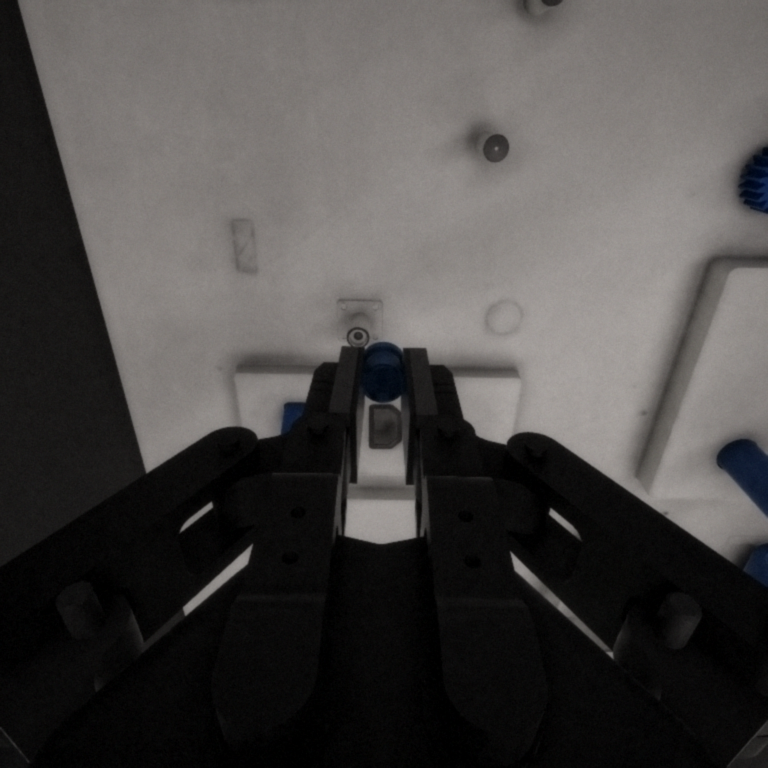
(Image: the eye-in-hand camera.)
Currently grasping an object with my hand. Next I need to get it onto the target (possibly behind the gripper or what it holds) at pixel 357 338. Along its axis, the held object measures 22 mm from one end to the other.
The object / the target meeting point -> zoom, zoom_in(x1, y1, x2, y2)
zoom_in(330, 290, 450, 410)
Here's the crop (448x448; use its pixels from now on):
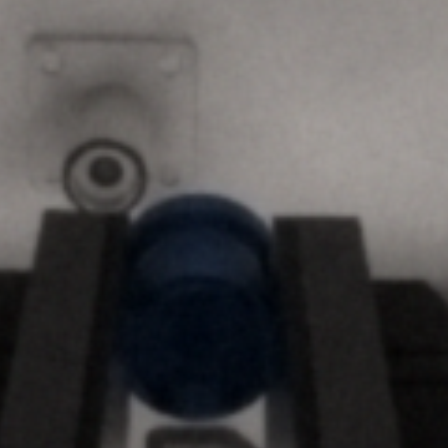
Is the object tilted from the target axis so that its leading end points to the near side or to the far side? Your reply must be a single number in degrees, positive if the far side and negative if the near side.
0
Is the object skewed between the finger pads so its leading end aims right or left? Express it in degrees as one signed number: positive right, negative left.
0
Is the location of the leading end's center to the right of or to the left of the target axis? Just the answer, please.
Right
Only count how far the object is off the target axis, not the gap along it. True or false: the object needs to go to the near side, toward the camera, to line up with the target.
False
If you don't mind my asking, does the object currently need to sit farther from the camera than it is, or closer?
farther
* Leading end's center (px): [198, 266]
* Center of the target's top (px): [104, 180]
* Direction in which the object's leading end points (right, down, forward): [0.00, -0.49, 0.87]
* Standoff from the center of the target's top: 24.6 mm
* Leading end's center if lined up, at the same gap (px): [91, 298]
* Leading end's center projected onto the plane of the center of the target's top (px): [199, 151]
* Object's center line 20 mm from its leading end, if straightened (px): [197, 385]
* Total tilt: 0°
